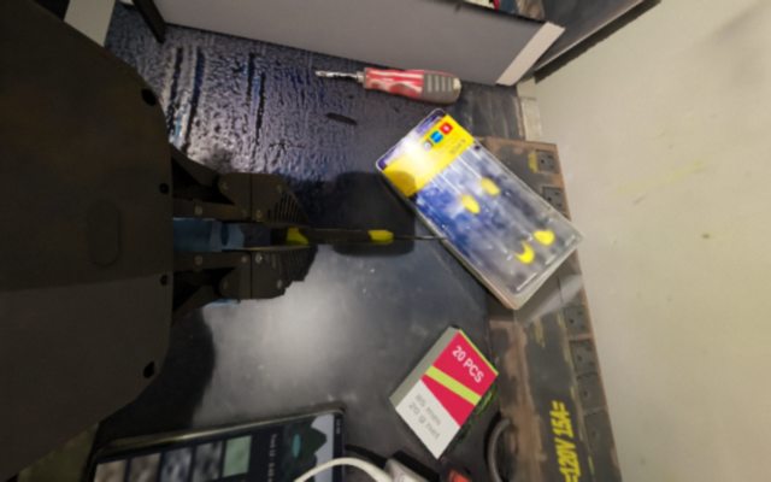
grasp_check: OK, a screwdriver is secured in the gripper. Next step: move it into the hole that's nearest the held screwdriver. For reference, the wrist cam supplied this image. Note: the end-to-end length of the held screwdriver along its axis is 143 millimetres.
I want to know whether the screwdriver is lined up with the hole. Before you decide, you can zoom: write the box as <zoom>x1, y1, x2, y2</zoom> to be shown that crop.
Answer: <zoom>190, 160, 350, 320</zoom>
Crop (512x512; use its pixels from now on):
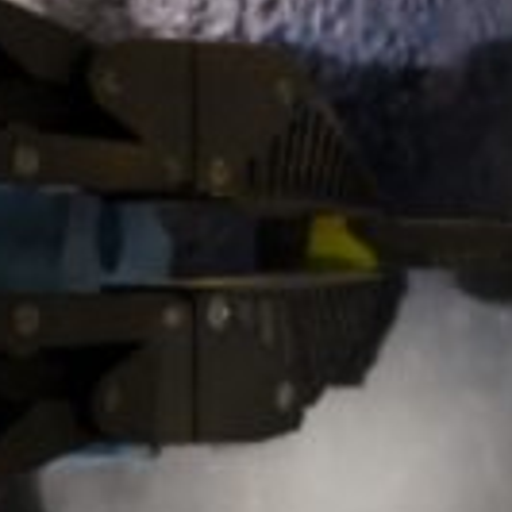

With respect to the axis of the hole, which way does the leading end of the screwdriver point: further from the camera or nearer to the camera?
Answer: Further

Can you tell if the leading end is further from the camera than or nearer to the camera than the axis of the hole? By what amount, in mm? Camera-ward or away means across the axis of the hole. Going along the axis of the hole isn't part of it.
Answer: Hard to tell from this view: somewhere between 5.0 mm nearer and 6.0 mm further. A closer look or another angle would help.
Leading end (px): (263, 244)
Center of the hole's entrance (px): (110, 235)
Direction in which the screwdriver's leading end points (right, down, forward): [-0.99, -0.01, -0.14]
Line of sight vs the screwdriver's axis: 74 deg
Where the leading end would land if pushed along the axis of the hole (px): (115, 243)
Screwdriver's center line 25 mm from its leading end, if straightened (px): (370, 245)
